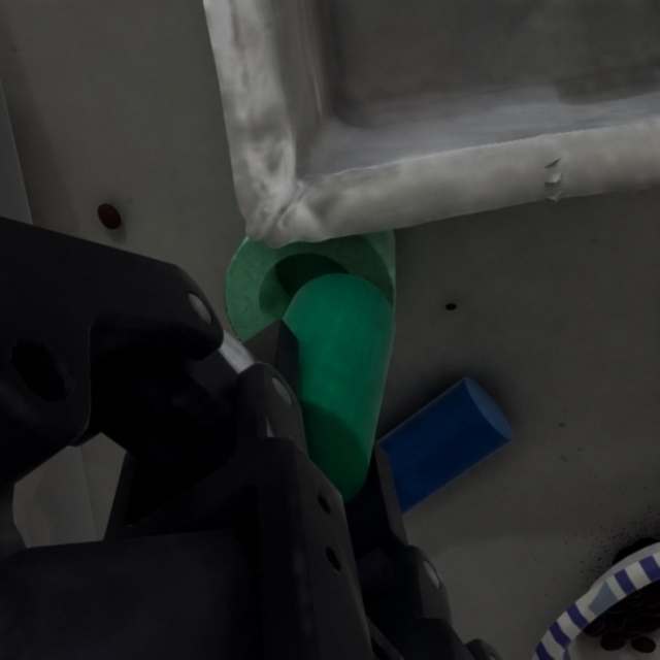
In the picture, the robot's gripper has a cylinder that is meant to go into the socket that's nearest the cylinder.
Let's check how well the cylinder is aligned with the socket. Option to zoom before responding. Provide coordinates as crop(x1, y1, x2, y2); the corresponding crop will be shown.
crop(190, 180, 490, 480)
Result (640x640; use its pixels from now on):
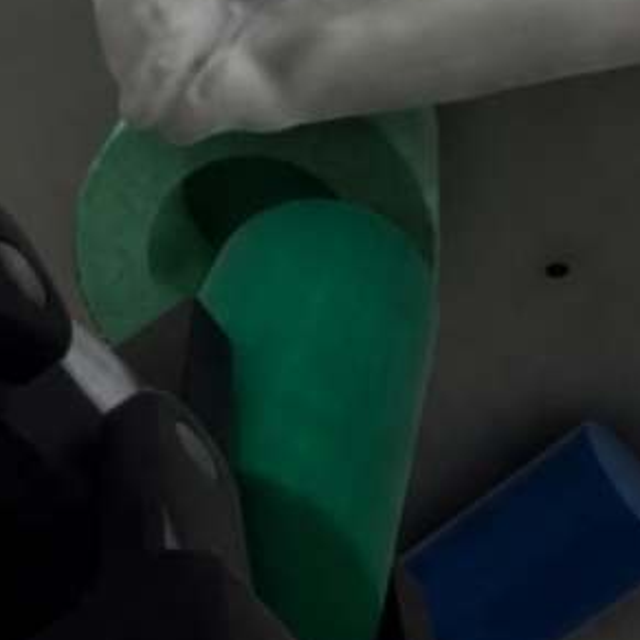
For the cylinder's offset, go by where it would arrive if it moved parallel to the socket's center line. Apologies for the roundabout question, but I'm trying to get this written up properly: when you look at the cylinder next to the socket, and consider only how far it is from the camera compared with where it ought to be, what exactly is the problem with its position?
It's too close to the camera
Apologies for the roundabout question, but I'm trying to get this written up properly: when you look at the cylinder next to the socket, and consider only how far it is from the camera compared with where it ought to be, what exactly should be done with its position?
Move it farther from the camera
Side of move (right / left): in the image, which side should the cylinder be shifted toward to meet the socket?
Left
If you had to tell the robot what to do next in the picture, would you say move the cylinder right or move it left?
I'd say move it left.
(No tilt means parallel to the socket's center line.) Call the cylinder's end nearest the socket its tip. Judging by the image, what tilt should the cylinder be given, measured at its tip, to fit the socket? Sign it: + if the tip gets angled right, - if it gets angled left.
-4°
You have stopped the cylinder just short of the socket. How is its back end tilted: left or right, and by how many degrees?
Left, 4°
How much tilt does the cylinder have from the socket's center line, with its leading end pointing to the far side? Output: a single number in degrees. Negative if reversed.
-5
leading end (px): [323, 304]
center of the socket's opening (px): [253, 258]
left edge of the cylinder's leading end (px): [212, 274]
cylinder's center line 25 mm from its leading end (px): [289, 404]
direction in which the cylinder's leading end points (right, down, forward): [0.16, -0.45, 0.88]
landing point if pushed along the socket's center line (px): [334, 239]
